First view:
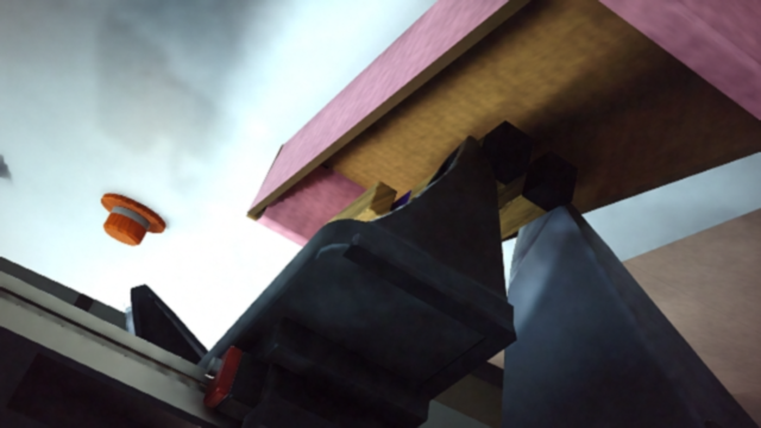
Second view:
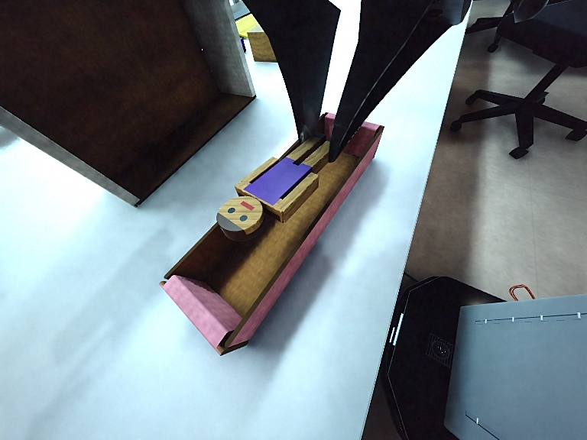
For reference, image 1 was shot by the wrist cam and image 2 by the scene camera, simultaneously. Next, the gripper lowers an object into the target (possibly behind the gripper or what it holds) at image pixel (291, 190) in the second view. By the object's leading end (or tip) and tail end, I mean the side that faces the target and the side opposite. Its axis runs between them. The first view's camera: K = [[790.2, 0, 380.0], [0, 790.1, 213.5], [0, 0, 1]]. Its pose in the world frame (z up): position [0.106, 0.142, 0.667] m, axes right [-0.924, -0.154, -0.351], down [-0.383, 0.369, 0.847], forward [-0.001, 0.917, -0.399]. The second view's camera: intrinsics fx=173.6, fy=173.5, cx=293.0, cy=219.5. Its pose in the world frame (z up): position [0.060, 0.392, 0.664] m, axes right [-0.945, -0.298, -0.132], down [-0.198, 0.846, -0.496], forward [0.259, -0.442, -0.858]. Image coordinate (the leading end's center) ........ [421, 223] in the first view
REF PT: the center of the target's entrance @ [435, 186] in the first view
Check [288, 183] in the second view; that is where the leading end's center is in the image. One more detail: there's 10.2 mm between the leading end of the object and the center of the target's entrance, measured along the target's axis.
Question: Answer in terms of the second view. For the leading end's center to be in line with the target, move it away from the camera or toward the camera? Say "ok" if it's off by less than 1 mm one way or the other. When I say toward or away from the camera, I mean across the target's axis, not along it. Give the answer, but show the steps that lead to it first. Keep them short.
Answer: The second view: leading end at [288, 183], target at [291, 190]
The first view: leading end at [421, 223], target at [435, 186]
Let g be the gap along the axis, d the offset away from the second view's camera, and s the offset to the right in the second view
s ≈ -0.8 mm
In the second view it looks 4.8 mm out along the axis: 0.65 g + 0.76 d = 4.8
In the first view it looks 10.2 mm out along the axis: 0.89 g - 0.41 d - 0.19 s = 10.2
Solving: g = 10.2 mm, d = -2.4 mm
Answer: away
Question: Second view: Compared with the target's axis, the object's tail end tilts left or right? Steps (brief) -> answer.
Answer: Leading end at [288, 183]
10 mm back along its center line: [287, 169]
If it were straight, that would be at [285, 171]
The difference has a component of 1.8 px right
At about 1.76 px/mm, that's 1.8 / 1.76 = 1.0 mm
Its tail end leans asin(1.0 / 10) = 6° that way, so its leading end points left
Answer: right
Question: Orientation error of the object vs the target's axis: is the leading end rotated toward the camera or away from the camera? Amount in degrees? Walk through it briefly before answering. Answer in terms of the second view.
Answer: Leading end at [288, 183]
10 mm back along its center line: [287, 169]
If it were straight, that would be at [285, 171]
The difference has a component of 1.4 px away from the camera
At about 1.25 px/mm, that's 1.4 / 1.25 = 1.1 mm
Its tail end leans asin(1.1 / 10) = 6° that way, so its leading end points toward the camera
Answer: toward, 6°
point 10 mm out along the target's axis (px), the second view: [289, 180]
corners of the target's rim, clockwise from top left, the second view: [322, 116], [379, 131], [231, 335], [171, 272]
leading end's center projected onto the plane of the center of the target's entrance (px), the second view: [290, 193]
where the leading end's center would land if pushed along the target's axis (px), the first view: [434, 190]
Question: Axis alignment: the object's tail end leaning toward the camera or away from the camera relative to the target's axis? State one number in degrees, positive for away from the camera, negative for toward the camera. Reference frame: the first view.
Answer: -8
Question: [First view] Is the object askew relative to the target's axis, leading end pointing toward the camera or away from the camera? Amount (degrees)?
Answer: away, 8°
